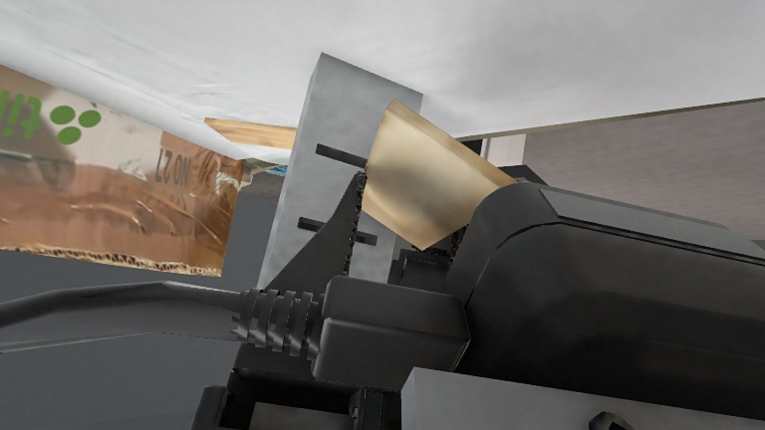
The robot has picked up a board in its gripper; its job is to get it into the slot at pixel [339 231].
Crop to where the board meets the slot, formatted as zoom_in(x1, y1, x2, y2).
zoom_in(240, 0, 610, 370)
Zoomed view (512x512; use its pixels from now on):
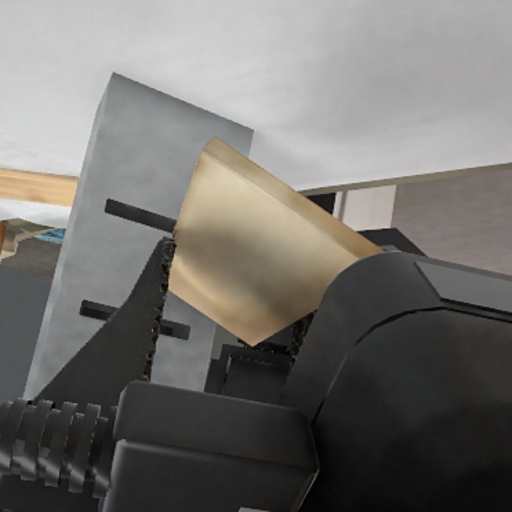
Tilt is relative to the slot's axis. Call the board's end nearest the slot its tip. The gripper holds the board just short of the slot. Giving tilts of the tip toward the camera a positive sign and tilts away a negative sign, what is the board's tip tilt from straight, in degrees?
-9°
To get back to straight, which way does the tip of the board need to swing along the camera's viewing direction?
Toward the camera
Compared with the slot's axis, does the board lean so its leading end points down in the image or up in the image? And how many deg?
down, 11 degrees
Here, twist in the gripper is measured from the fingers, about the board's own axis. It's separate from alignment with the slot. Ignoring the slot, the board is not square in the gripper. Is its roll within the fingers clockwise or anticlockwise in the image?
Clockwise
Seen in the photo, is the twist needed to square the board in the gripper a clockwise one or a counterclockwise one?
It's a counterclockwise twist.
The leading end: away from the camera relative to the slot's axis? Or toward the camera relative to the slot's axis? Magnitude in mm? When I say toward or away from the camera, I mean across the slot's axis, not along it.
away, 25 mm
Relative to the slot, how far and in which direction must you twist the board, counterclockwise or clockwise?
Twist it 23° counterclockwise.
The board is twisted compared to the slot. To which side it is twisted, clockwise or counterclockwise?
Clockwise
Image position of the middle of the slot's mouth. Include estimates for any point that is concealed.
(137,320)
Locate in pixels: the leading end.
(207,308)
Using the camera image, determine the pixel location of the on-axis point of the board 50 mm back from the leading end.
(239,271)
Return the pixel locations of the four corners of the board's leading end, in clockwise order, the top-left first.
(163,270), (259,335), (252,347), (155,281)
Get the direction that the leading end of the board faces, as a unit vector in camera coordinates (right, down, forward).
[-0.18, 0.26, 0.95]
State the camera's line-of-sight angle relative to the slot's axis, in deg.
15 degrees
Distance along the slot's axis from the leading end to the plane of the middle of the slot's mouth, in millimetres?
18 mm
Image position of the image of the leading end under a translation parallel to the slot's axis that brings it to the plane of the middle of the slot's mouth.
(191,311)
